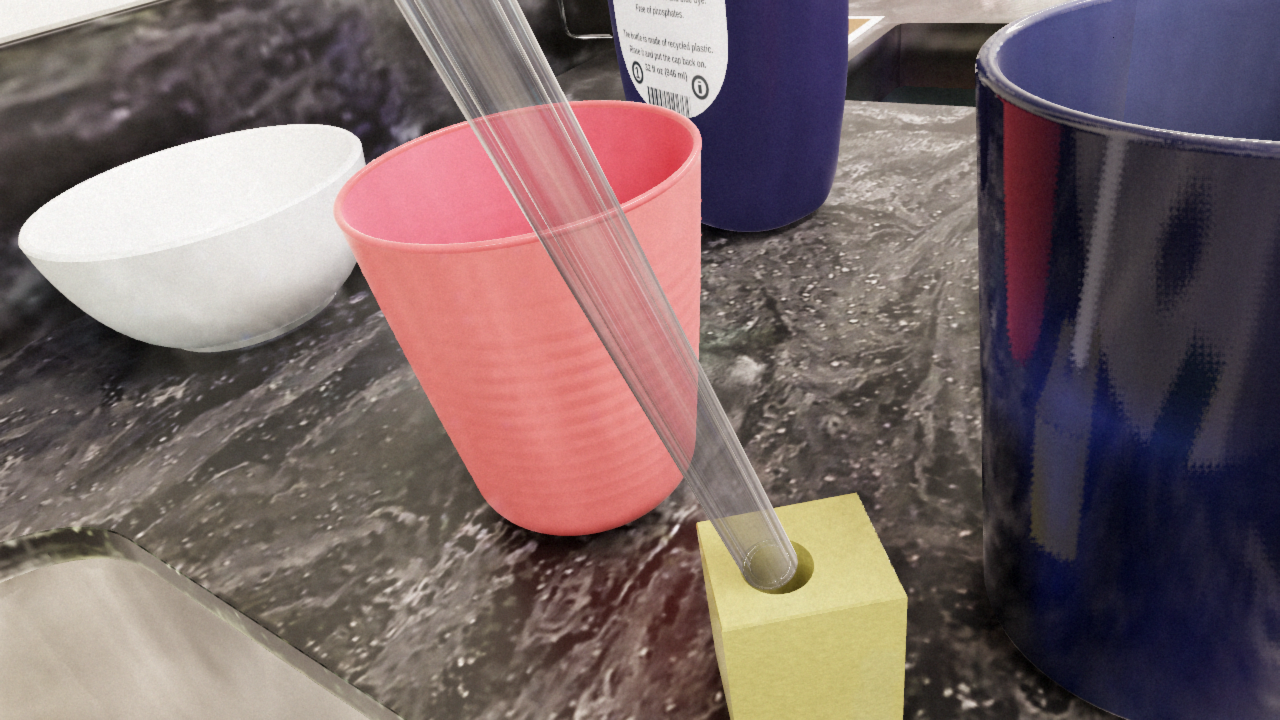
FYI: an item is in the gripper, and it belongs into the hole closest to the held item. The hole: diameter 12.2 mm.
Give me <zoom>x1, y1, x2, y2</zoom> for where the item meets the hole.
<zoom>600, 350, 940, 690</zoom>
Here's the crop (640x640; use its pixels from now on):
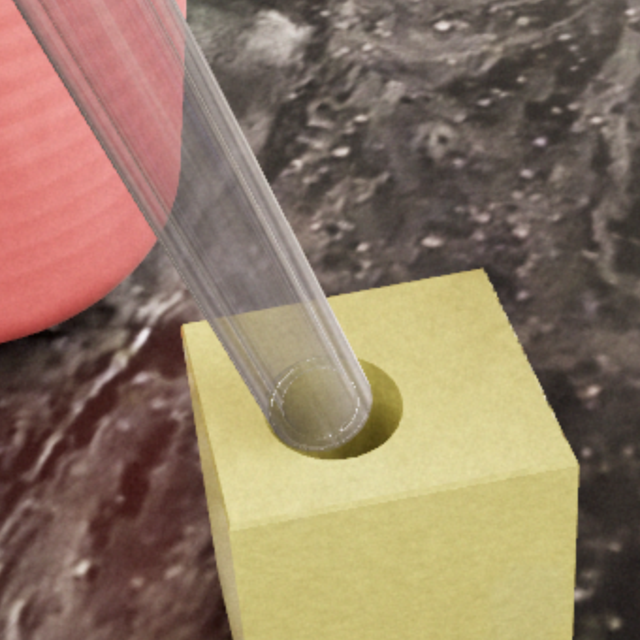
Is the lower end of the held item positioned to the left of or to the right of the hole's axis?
Left
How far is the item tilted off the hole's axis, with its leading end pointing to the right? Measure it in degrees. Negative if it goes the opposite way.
+13
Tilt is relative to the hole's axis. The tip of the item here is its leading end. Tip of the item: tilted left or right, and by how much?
Right by 13°
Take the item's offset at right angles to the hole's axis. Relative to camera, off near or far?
Near
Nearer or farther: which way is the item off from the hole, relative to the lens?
Nearer
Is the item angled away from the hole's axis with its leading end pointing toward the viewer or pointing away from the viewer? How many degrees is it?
Away, 12°
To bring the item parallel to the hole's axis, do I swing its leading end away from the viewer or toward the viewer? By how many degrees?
Toward, 12°
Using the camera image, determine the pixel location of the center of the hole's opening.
[332, 405]
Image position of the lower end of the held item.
[319, 403]
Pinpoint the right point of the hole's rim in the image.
[402, 401]
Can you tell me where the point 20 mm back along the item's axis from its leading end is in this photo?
[250, 278]
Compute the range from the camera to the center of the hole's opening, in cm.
14.8 cm
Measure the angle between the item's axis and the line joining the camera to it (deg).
33°
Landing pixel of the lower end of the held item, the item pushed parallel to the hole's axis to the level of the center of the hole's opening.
[320, 415]
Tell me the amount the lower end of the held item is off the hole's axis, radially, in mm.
1.5 mm
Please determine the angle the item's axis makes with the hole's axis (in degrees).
18°
